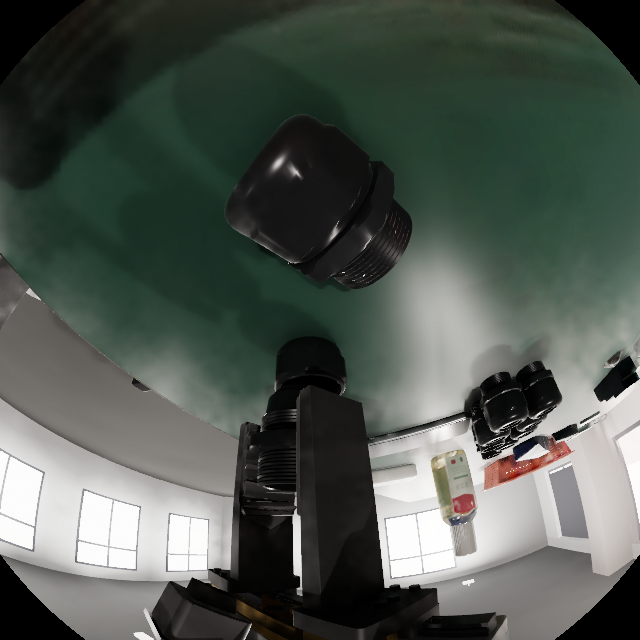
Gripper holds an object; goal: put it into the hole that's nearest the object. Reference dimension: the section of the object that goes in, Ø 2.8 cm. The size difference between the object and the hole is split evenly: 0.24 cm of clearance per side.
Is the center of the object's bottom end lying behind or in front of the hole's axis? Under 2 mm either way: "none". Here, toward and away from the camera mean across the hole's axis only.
In front
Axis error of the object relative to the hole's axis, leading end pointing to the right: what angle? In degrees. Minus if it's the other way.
1
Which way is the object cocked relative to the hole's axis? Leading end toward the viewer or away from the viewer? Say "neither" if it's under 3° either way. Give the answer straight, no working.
neither
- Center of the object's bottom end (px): (297,394)
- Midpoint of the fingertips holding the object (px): (295,418)
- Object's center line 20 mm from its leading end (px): (296,432)
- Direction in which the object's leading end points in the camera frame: [-0.03, -0.74, 0.67]
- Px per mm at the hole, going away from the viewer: 0.8
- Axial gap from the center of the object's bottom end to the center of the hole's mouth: 8.3 mm
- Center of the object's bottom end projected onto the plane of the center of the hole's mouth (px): (297,379)
